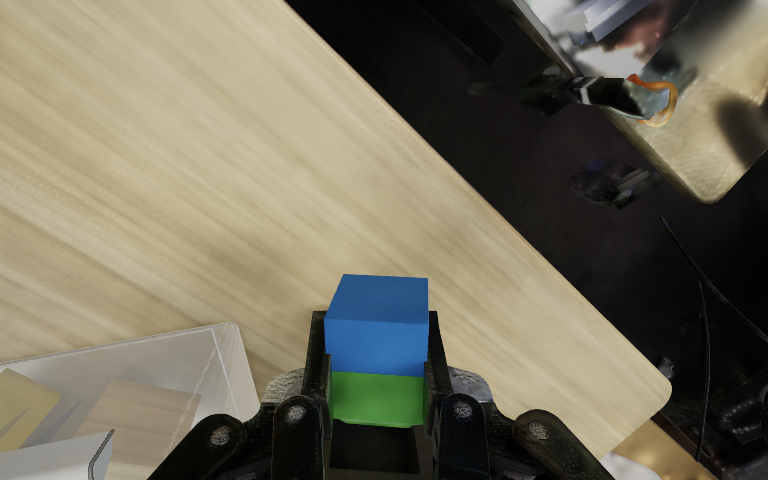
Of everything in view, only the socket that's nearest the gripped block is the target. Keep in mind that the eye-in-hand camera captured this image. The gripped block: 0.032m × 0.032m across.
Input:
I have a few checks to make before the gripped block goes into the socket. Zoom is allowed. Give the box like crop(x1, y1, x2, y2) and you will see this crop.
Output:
crop(200, 200, 480, 480)
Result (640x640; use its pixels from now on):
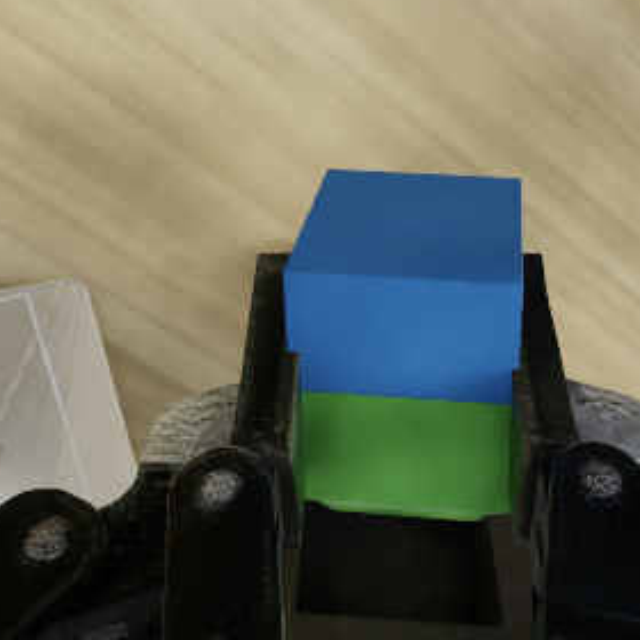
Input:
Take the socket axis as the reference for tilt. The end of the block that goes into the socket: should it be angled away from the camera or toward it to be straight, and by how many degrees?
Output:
Toward the camera, 2°
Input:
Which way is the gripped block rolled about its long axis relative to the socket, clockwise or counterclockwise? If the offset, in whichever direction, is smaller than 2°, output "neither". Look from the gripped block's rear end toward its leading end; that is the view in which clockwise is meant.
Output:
clockwise
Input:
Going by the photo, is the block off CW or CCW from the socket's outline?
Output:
It's off 8° CW.
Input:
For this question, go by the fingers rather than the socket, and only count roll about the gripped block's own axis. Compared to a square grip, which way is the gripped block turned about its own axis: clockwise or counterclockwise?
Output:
clockwise
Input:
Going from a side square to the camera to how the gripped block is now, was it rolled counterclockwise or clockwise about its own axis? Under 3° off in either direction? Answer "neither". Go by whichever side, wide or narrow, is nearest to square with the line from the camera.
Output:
clockwise
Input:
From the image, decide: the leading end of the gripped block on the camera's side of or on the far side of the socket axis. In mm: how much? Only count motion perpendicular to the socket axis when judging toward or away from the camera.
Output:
0 mm
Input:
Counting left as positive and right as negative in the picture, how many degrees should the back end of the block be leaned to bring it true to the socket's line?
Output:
-8°
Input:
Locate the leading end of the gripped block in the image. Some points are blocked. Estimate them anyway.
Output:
(412, 454)
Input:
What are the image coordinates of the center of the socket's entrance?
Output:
(398, 535)
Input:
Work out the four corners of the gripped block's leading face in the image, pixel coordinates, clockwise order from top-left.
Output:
(345, 395), (495, 405), (492, 525), (315, 511)
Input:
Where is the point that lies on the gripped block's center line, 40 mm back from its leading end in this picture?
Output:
(413, 240)
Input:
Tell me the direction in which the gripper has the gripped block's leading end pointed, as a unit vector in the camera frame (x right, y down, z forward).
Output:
[-0.01, 0.94, 0.35]
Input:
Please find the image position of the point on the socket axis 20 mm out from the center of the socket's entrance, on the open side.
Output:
(415, 441)
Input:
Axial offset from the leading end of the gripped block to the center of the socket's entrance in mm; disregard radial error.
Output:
18 mm
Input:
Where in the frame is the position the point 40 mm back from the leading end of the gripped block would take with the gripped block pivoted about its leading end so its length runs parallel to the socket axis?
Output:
(451, 241)
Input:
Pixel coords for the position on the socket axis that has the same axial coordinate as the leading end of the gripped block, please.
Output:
(413, 452)
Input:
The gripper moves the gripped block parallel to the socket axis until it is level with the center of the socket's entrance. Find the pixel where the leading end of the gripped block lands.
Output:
(397, 537)
